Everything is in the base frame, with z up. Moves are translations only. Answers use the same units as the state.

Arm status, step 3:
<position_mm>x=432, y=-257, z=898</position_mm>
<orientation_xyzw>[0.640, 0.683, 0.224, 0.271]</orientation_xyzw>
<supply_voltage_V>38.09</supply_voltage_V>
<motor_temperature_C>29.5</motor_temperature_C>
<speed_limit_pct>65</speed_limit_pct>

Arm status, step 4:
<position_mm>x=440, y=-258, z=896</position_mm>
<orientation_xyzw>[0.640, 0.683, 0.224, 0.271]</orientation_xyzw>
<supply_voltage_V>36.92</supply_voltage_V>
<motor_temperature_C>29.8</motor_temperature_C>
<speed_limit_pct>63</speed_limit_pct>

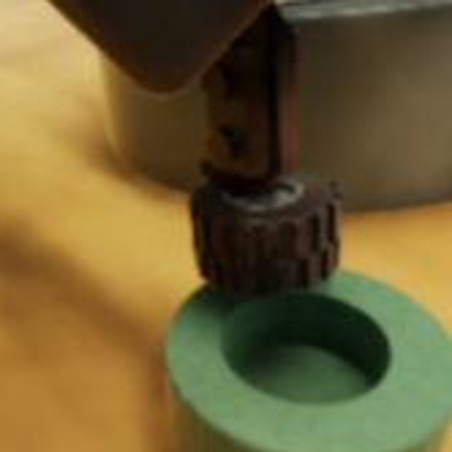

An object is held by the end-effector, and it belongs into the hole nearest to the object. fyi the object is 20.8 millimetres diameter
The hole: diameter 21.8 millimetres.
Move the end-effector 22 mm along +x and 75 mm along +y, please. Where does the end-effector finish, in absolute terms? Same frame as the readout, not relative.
x=462, y=-183, z=896
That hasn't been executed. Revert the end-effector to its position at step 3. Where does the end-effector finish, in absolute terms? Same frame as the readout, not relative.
x=432, y=-257, z=898
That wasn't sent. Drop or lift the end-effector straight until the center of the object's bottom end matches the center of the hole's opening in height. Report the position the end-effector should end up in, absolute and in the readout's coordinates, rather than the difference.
x=440, y=-258, z=892
